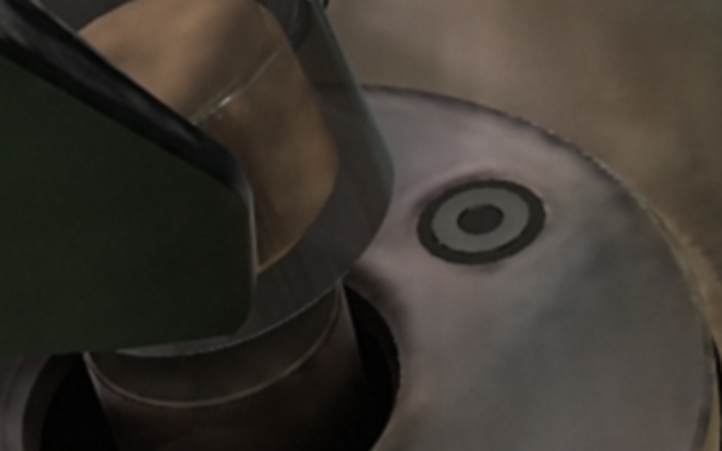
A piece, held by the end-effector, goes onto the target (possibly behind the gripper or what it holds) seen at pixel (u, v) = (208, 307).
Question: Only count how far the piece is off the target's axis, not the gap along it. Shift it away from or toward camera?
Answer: Toward
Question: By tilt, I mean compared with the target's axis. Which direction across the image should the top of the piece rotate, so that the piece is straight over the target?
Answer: Right
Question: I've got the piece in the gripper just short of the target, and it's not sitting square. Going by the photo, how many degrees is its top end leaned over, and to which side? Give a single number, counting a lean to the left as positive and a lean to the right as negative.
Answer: 9°
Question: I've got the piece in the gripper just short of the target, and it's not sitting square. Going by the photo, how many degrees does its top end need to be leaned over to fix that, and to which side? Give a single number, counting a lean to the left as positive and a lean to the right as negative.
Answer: -9°
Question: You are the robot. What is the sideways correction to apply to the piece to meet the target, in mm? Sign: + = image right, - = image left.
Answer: -2.7 mm
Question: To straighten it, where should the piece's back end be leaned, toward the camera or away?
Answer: It should be leaned toward the camera.
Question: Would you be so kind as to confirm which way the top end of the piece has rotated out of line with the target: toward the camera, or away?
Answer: Away
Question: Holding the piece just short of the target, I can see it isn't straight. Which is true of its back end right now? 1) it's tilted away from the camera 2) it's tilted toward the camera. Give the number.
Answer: 1
